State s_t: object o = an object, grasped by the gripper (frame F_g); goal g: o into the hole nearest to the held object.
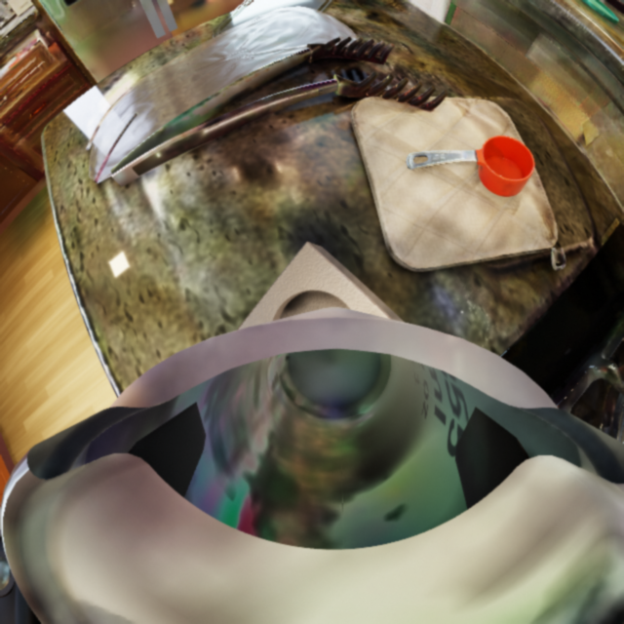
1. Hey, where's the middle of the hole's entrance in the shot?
(313, 337)
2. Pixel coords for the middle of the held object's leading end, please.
(334, 362)
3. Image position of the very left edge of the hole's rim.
(270, 334)
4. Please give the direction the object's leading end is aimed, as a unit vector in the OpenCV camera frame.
[0.07, -0.02, 1.00]
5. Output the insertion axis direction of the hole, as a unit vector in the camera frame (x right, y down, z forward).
[0.30, -0.10, 0.95]
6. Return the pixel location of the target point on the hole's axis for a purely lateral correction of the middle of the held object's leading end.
(297, 346)
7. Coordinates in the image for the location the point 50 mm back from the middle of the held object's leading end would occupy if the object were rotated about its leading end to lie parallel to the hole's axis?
(302, 395)
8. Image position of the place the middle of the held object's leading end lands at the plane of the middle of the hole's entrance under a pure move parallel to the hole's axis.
(345, 350)
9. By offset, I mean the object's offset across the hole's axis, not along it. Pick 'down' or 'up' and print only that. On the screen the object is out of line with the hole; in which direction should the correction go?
up
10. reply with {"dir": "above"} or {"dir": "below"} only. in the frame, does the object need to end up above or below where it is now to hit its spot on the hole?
{"dir": "above"}
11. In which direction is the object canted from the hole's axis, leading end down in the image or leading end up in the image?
Down
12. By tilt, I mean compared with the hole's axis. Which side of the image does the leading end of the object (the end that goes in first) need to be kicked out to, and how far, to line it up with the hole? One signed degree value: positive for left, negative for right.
-13°
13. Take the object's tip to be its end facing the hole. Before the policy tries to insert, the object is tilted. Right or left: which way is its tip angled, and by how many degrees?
Left, 13 degrees
